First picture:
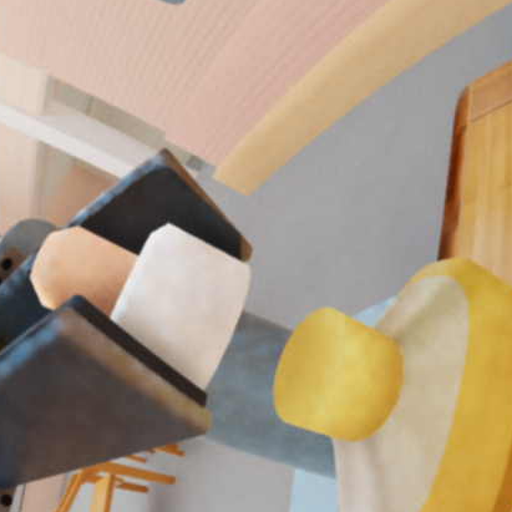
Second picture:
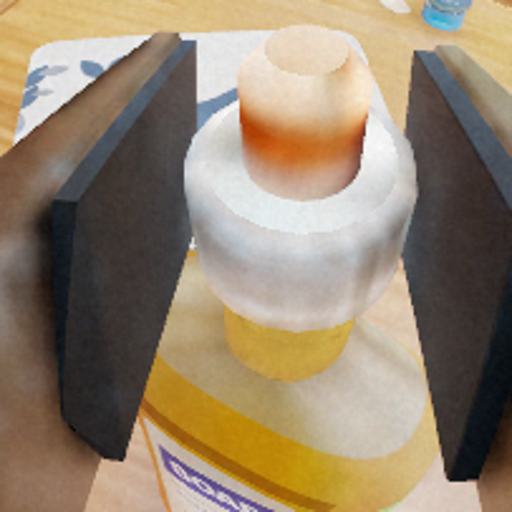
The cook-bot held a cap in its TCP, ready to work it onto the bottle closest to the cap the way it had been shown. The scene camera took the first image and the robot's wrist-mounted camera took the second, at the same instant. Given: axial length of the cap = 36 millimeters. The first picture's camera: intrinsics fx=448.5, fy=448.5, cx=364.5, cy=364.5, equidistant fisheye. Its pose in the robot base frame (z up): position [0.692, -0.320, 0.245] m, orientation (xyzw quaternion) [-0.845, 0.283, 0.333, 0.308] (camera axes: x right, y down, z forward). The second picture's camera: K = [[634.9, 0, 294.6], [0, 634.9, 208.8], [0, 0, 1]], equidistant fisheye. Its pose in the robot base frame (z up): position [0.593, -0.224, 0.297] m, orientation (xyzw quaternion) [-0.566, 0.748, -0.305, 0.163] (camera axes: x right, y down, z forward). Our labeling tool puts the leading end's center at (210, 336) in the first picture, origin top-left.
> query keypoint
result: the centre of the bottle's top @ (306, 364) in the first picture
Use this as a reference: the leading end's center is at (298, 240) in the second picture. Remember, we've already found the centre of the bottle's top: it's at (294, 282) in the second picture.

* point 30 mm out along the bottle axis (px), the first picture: (169, 306)
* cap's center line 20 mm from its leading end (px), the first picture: (116, 292)
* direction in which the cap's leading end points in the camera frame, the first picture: [0.76, 0.38, 0.52]
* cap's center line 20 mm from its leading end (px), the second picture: (302, 149)
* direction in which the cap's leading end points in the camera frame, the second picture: [-0.02, 0.62, 0.79]
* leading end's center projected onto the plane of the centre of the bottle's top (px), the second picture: (286, 306)
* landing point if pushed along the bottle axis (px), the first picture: (292, 369)
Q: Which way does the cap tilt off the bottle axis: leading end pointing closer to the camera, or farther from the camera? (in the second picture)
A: farther
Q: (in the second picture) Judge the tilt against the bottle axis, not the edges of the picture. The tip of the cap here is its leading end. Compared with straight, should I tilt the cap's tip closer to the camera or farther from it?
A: Closer to the camera.
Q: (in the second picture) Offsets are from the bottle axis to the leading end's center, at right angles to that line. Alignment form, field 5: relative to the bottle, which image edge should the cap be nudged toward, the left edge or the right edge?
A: Right edge
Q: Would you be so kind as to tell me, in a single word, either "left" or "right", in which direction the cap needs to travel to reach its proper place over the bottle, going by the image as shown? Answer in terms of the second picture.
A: right
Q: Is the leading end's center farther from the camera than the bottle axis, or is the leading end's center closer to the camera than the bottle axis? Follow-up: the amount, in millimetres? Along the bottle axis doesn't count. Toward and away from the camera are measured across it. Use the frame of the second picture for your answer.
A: 5 mm closer
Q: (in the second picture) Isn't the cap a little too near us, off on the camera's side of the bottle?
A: Yes
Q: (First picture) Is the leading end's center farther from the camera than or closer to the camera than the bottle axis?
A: farther
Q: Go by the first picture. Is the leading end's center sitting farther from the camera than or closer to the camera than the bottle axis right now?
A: farther
